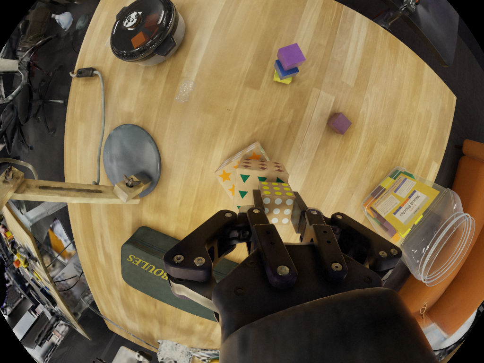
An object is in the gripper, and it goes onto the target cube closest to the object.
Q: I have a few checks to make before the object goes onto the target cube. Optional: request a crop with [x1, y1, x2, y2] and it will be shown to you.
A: [190, 140, 330, 280]
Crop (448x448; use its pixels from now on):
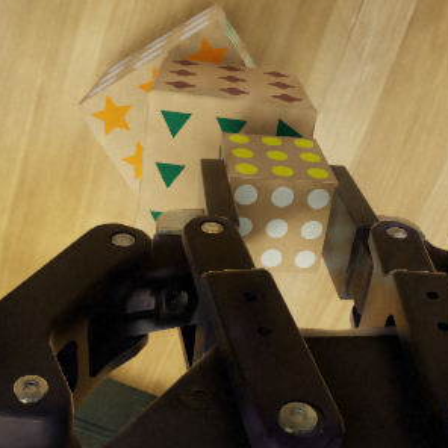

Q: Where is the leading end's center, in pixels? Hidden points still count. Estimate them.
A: [262, 178]

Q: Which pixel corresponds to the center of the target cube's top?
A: [222, 179]

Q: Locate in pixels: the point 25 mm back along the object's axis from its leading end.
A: [274, 219]

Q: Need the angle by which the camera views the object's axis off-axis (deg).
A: 29°

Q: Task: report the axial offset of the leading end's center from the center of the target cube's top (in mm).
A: 7.6 mm

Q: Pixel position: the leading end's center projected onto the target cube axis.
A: [223, 188]

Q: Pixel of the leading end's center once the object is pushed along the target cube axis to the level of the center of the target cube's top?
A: [260, 169]

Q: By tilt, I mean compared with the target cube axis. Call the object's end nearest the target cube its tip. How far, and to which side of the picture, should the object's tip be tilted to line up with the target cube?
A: 3° to the right

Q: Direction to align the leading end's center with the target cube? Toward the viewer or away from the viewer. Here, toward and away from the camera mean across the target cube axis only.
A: away

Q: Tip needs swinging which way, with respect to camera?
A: Away from the camera.

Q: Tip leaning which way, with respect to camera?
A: Toward the camera.

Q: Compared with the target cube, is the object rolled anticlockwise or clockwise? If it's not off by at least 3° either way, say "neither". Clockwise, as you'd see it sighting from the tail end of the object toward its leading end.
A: neither

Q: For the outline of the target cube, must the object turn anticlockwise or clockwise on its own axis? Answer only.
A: clockwise

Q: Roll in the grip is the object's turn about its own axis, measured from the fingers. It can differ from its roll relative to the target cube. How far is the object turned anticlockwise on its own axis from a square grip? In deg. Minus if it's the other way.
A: -1

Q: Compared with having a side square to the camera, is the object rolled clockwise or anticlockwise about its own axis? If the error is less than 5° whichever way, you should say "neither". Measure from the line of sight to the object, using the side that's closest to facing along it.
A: clockwise

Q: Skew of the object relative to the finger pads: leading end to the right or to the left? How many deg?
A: 0°

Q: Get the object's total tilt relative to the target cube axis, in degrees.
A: 6°
